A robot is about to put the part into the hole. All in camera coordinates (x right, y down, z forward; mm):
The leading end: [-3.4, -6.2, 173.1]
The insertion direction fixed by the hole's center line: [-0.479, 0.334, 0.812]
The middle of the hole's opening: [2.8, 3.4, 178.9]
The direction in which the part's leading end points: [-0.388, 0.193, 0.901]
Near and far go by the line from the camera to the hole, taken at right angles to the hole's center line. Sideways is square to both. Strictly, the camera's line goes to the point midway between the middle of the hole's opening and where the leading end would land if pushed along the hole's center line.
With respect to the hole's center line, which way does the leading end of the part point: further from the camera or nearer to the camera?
further

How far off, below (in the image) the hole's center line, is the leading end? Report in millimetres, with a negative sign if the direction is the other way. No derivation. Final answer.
-11.4

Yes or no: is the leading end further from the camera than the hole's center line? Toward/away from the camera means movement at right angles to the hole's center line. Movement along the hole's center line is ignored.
no

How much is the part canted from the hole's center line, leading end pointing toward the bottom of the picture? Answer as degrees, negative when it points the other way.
-4
